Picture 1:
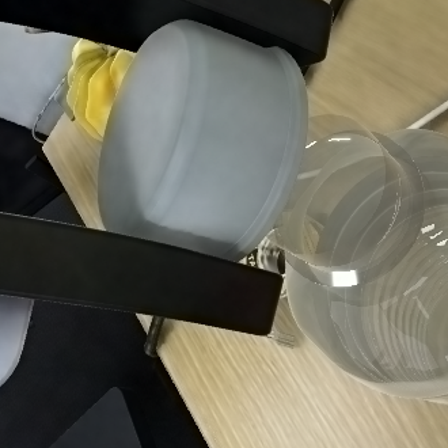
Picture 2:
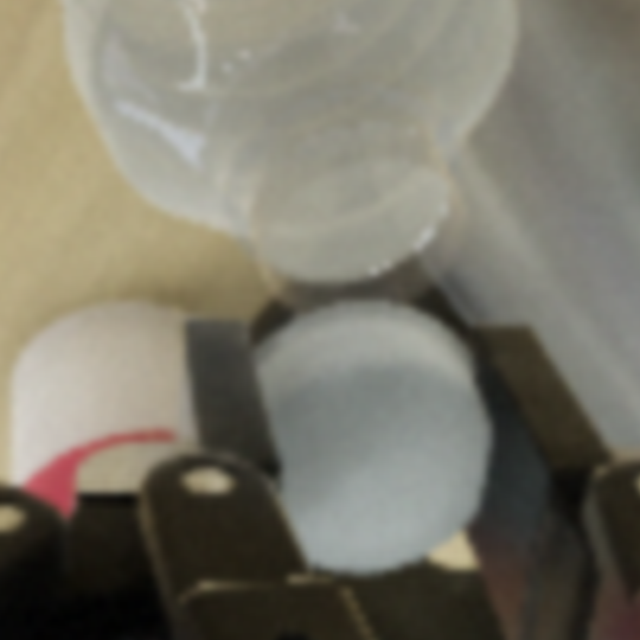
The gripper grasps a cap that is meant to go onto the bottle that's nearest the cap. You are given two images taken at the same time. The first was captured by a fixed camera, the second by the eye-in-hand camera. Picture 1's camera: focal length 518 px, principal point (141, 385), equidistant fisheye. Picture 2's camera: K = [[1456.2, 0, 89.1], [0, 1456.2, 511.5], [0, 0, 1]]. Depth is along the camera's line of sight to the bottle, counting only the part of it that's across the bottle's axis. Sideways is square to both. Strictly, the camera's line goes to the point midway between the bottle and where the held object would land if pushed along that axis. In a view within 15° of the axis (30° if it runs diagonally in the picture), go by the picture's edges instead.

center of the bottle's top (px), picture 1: (334, 197)
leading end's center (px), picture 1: (229, 154)
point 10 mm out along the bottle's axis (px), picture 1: (306, 175)
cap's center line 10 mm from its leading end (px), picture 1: (154, 131)
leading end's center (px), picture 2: (354, 418)
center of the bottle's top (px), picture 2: (349, 207)
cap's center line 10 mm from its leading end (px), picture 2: (367, 463)
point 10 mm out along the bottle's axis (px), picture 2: (367, 258)
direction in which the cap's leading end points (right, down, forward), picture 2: [0.01, -0.54, 0.84]
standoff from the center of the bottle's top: 32 mm
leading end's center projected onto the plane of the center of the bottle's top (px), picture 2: (299, 236)
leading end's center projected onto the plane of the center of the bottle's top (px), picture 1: (346, 233)
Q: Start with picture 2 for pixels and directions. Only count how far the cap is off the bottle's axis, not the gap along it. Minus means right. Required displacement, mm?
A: -7 mm
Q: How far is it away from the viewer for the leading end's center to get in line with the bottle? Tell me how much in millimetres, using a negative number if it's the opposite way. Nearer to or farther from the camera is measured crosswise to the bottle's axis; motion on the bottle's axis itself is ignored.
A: -2
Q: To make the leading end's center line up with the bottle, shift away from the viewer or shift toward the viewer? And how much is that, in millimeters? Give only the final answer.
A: toward, 2 mm
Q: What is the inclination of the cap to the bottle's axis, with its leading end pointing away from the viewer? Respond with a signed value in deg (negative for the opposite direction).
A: 19
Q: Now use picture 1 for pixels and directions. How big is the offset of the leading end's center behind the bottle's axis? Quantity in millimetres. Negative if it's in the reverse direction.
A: -6
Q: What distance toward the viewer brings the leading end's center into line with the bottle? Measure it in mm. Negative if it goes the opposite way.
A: -6
